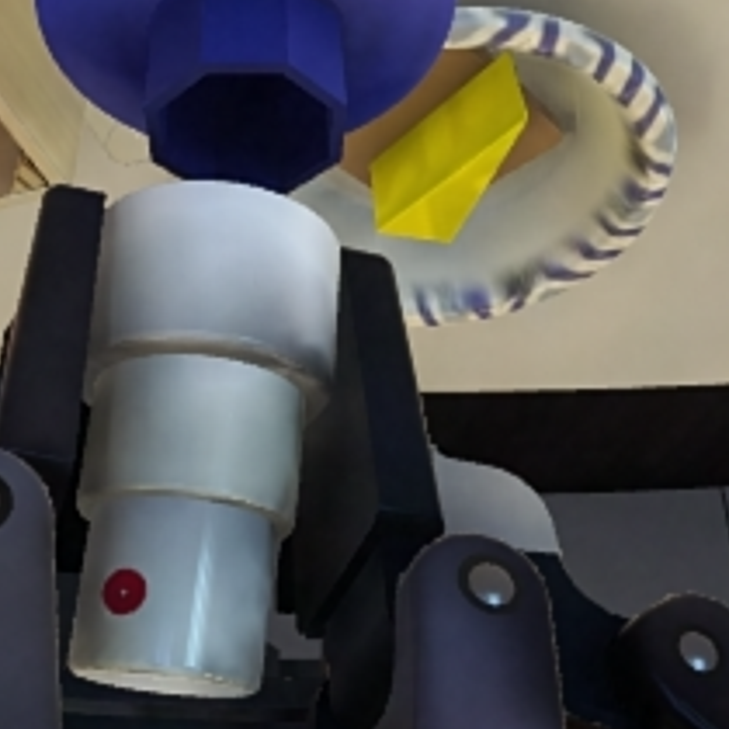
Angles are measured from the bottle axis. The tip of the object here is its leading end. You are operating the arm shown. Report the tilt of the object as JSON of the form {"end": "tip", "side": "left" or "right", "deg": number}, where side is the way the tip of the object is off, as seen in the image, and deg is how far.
{"end": "tip", "side": "right", "deg": 4}
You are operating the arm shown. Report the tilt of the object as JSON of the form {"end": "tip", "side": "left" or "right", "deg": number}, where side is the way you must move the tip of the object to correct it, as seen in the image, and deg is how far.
{"end": "tip", "side": "left", "deg": 4}
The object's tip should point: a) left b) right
a
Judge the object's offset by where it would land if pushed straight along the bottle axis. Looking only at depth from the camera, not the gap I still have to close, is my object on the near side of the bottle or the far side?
It's on the far side.
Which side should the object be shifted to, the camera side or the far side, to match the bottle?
The camera side, 11.4 mm.
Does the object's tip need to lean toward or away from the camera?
It needs to lean away from the camera.
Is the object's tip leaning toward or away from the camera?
It's leaning toward the camera.
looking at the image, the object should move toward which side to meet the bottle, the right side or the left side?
the right side
